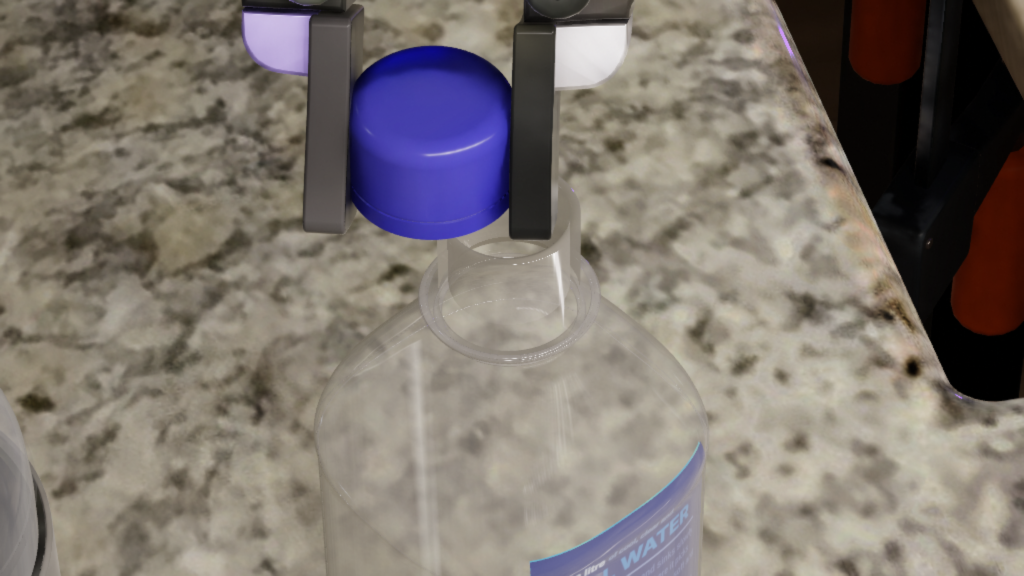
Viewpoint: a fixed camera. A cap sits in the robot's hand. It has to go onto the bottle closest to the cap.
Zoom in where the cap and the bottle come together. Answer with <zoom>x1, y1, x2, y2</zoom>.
<zoom>100, 0, 660, 560</zoom>
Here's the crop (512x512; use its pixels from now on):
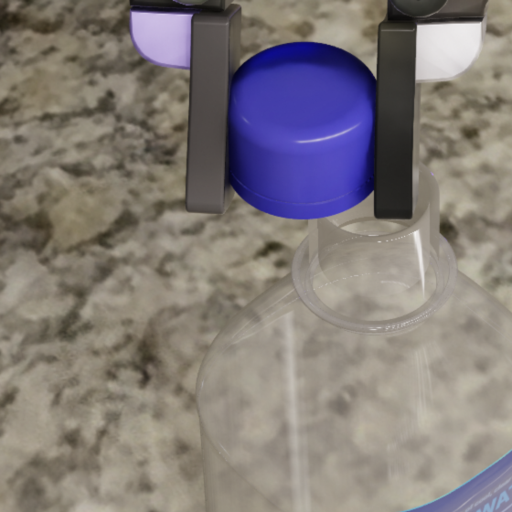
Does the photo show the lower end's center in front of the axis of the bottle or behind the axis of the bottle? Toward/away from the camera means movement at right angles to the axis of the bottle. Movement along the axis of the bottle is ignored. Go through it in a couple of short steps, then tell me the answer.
Lower end at [305, 163], bottle at [373, 194]
Gap along the axis ≈ 9.8 mm
Pushed straight on, it lands at [306, 200]
Its miss has a component of 3.8 px toward the viewer
Scale that way ≈ 3.75 px/mm
Offset = 3.8 / 3.75 = 1.0 mm
=> in front
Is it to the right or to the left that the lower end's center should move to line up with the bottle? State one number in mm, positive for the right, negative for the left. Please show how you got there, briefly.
Lower end at [305, 163], bottle at [373, 194]
Gap along the axis ≈ 9.8 mm
Pushed straight on, it lands at [306, 200]
Its miss has a component of 67.1 px to the left
Scale that way ≈ 5.26 px/mm
Offset = 67.1 / 5.26 = 12.8 mm
=> 12.8
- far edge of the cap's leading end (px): [304, 108]
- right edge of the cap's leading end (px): [384, 161]
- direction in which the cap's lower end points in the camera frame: [0.01, 0.69, 0.73]
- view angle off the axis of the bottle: 45°
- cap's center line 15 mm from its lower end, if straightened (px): [303, 106]
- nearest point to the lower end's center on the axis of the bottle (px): [372, 158]
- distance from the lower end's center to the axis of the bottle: 12.8 mm
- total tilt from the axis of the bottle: 0°
